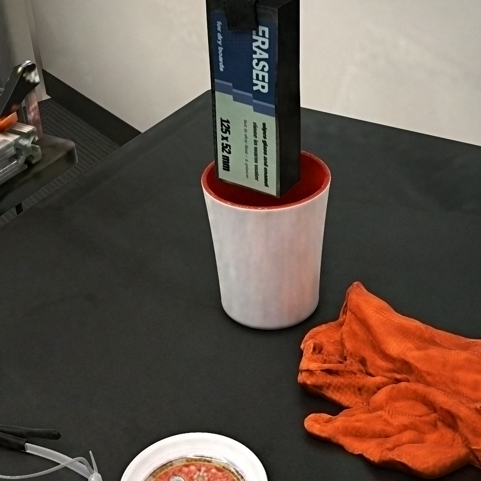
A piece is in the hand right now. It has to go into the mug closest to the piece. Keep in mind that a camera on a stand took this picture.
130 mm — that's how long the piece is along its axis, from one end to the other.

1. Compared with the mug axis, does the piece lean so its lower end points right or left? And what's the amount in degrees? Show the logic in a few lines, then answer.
Lower end at (257, 180)
50 mm back along its center line: (255, 113)
If it were straight, that would be at (254, 113)
The difference has a component of 0.6 px right
At about 1.52 px/mm, that's 0.6 / 1.52 = 0.4 mm
Its rear end leans asin(0.4 / 50) = 0° that way
Answer: 0 degrees
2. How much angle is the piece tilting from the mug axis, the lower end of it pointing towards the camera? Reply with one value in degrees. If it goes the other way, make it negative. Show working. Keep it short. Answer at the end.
If it were straight, the piece would be seen about 61° from end-on
It's seen about 60° from end-on
Its rear end leans 61 - 60 = 1° towards the camera, so its lower end points away from the camera
Answer: -1
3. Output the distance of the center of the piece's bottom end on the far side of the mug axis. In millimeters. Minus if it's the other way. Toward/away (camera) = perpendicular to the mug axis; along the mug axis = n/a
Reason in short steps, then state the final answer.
Lower end at (257, 180), mug at (265, 175)
Gap along the axis ≈ 3.1 mm
Pushed straight in, it lands at (257, 184)
Its miss has a component of 8.4 px towards the camera
Scale that way ≈ 0.71 px/mm
Offset = 8.4 / 0.71 = 11.8 mm
Answer: -11.8
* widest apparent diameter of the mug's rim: 120 px
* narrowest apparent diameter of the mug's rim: 58 px
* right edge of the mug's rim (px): (325, 172)
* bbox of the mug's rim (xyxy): [206, 147, 325, 206]
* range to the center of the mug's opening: 63.5 cm
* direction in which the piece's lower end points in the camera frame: [0.04, 0.83, 0.55]
